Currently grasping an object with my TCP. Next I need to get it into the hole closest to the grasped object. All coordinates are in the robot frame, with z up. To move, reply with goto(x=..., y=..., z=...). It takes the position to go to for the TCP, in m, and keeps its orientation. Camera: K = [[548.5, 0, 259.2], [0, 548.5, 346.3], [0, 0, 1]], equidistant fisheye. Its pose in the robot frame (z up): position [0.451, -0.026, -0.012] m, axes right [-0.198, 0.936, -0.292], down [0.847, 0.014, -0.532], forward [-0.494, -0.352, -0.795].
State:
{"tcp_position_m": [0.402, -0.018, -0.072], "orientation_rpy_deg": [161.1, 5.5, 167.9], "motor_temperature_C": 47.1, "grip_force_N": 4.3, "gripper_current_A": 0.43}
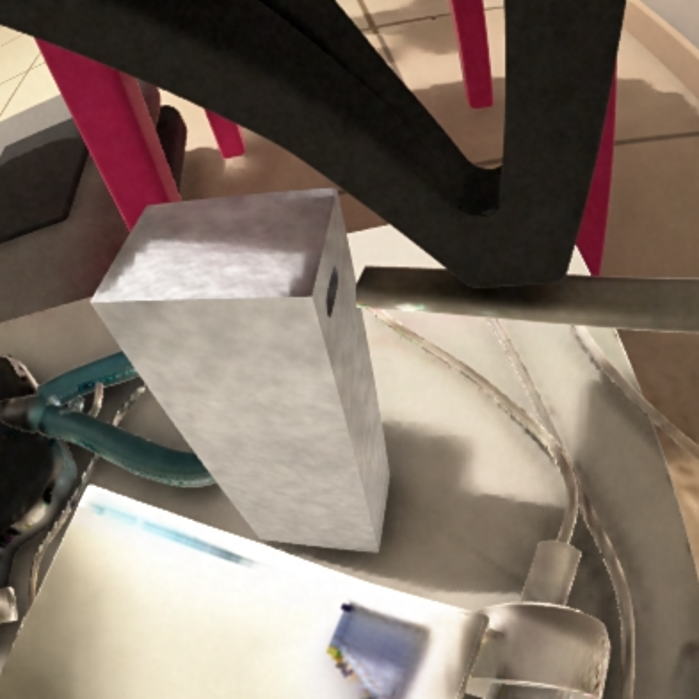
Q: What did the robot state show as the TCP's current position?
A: [0.402, -0.018, -0.072]
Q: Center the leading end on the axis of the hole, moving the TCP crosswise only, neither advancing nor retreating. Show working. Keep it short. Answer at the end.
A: Now at [0.402, -0.018, -0.072]
Move by [0.002, 0.000, 0.001]
x: 0.402 + 0.002 = 0.404
y: -0.018 + 0.000 = -0.018
z: -0.072 + 0.001 = -0.071
=> goto(x=0.404, y=-0.018, z=-0.071)
